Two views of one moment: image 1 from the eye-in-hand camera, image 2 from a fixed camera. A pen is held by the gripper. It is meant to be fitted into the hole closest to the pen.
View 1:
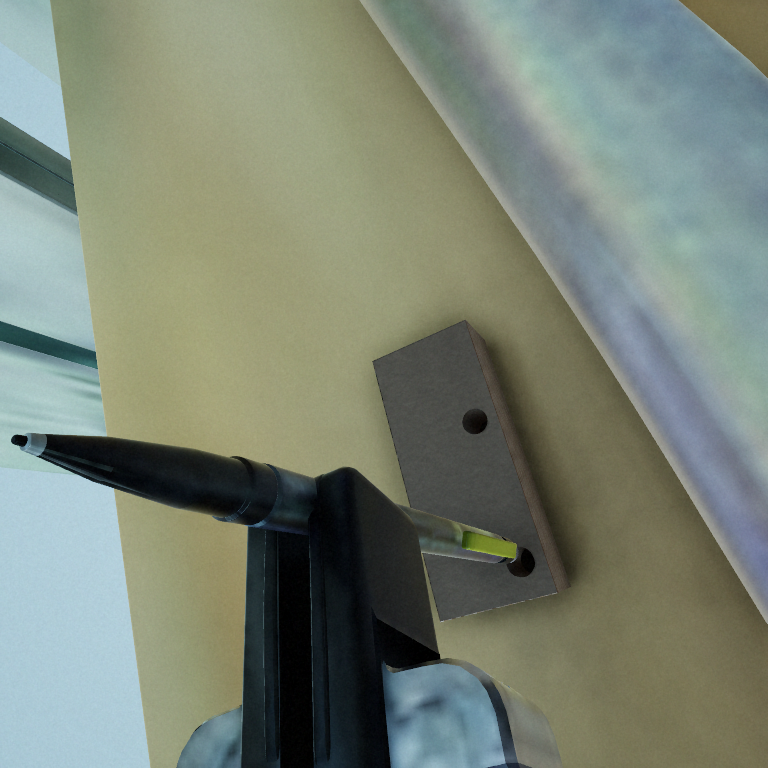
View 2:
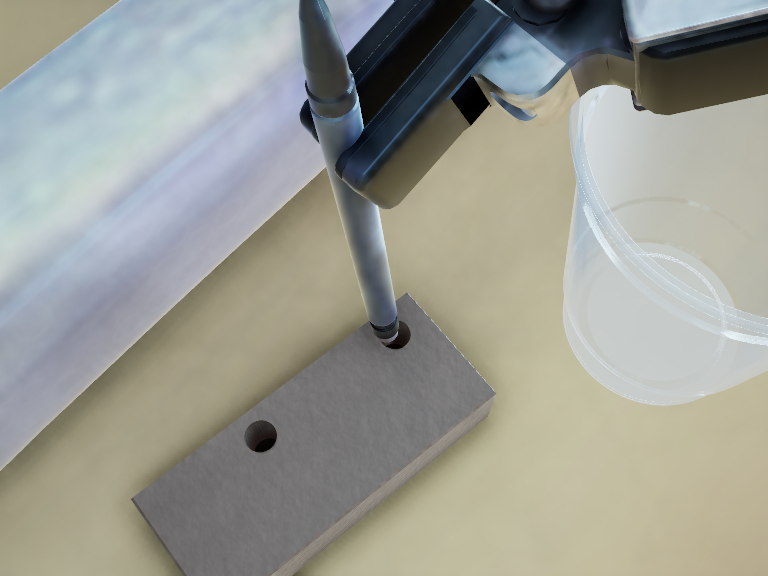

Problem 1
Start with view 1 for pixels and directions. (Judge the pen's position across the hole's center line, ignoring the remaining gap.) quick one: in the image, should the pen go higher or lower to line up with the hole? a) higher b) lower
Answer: b
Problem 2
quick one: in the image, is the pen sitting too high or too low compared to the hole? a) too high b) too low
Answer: a
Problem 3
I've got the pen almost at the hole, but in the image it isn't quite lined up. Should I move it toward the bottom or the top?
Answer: bottom
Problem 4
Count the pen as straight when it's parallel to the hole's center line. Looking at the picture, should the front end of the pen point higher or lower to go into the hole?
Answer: higher
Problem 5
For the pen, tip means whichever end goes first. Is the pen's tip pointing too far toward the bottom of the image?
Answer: Yes
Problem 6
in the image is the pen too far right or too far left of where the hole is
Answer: too far left
